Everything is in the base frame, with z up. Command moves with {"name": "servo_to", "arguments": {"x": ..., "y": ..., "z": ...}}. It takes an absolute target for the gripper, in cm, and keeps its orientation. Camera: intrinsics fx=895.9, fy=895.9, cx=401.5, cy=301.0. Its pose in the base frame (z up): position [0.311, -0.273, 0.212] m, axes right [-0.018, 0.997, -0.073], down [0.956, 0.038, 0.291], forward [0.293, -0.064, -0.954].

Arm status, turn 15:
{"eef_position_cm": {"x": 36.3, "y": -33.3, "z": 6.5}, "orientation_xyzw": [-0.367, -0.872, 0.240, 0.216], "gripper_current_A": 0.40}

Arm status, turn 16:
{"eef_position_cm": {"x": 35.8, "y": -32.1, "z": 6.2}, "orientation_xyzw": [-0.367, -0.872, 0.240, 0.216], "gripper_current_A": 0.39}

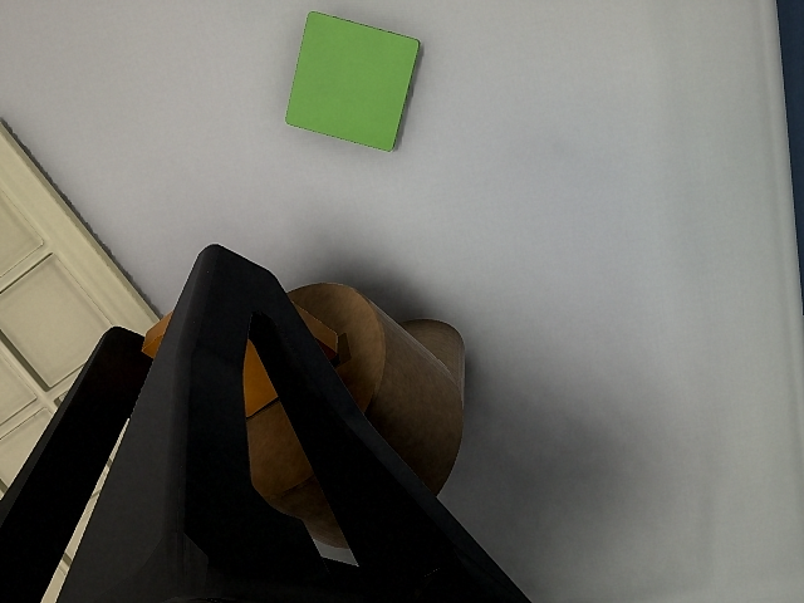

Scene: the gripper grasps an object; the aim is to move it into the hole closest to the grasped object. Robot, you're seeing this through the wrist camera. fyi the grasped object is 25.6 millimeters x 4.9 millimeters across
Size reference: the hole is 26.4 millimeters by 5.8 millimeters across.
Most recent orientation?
[-0.367, -0.872, 0.240, 0.216]
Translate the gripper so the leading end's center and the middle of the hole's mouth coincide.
{"name": "servo_to", "arguments": {"x": 36.1, "y": -32.3, "z": 5.8}}
